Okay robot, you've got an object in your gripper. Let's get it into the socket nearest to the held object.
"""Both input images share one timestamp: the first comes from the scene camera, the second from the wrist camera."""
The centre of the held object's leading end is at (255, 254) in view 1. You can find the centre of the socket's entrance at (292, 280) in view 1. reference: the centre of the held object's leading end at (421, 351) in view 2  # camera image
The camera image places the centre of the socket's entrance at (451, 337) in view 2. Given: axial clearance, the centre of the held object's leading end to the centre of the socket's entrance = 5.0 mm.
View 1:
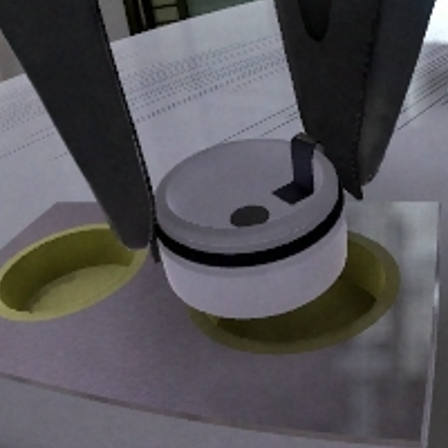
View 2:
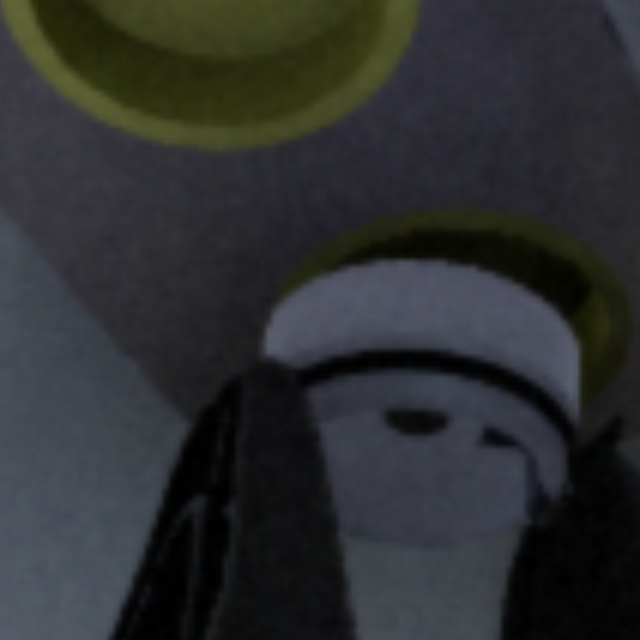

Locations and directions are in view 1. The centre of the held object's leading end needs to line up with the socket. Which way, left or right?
Right
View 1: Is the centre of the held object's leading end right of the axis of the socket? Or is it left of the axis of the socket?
Left
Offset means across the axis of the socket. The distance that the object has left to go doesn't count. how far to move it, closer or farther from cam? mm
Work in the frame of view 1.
closer, 1.0 mm
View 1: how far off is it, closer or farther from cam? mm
farther, 1.0 mm
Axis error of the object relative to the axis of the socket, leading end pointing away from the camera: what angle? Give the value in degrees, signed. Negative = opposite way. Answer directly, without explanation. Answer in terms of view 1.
8
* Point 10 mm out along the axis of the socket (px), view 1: (283, 223)
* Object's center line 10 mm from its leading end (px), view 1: (246, 199)
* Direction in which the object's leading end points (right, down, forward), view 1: [0.11, 0.80, 0.59]
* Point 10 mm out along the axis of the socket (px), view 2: (454, 422)
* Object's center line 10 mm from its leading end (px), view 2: (414, 447)
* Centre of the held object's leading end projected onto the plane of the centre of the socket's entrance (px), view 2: (420, 309)
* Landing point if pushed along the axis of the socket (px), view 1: (261, 282)
